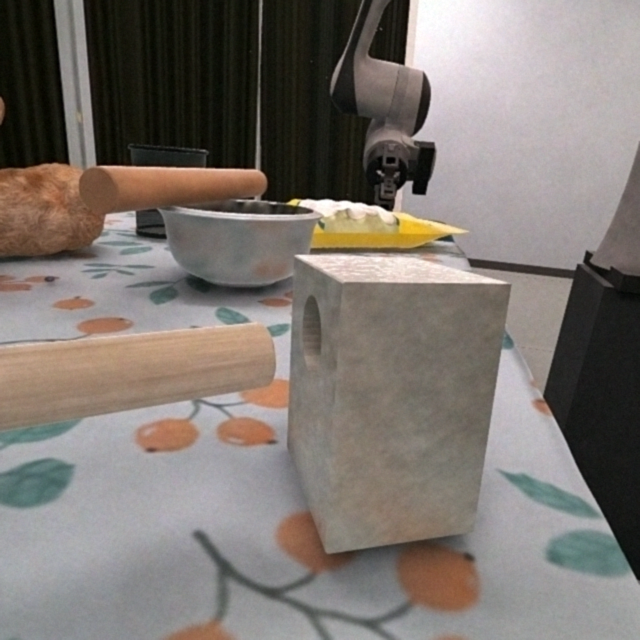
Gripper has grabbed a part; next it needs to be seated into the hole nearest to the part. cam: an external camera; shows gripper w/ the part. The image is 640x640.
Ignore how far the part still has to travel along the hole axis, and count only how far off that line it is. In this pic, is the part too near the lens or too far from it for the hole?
Too near
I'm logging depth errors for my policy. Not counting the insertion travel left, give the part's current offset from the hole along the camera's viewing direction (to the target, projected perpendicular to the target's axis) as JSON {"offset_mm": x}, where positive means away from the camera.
{"offset_mm": -4.5}
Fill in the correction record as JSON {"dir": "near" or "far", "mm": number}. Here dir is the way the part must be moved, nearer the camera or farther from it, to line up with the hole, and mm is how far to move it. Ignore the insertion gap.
{"dir": "far", "mm": 4.5}
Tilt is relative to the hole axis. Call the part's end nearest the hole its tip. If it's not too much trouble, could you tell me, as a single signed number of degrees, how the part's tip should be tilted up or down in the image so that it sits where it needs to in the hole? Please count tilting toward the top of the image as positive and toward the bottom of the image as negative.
-5°
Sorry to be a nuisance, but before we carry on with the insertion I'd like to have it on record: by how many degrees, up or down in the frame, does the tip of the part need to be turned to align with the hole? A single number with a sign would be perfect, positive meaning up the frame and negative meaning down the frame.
-5°
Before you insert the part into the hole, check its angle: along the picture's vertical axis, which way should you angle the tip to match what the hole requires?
Down
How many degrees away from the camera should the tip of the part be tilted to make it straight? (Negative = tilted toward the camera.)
-13°
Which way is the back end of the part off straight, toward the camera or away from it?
Toward the camera, by 13°.
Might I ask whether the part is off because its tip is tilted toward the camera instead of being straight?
No
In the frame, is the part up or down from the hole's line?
It's down from the line in the frame.
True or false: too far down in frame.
True
